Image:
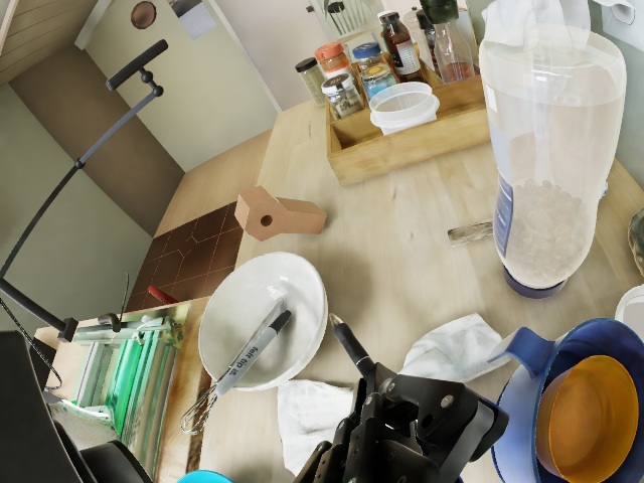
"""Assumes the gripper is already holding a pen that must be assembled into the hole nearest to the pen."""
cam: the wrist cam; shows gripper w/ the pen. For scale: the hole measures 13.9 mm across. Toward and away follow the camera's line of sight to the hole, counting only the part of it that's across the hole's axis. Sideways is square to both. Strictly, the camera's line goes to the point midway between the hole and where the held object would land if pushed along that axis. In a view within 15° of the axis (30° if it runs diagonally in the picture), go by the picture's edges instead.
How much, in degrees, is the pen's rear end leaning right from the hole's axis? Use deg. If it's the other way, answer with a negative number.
-4
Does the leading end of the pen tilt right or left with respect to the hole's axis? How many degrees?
4° right
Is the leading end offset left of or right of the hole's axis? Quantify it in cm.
0.69 cm left
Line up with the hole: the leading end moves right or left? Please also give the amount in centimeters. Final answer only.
0.69 cm right
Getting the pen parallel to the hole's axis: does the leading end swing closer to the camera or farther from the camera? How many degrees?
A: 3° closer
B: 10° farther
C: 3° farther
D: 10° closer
C
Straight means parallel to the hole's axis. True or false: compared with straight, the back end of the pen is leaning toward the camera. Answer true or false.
false
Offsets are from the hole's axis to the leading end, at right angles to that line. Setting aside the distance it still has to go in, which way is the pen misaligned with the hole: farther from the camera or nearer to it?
Farther
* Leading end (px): (330,313)
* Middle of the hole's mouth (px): (266,220)
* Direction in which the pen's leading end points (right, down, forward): [-0.45, -0.56, 0.70]
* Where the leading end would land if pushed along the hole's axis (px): (262,225)
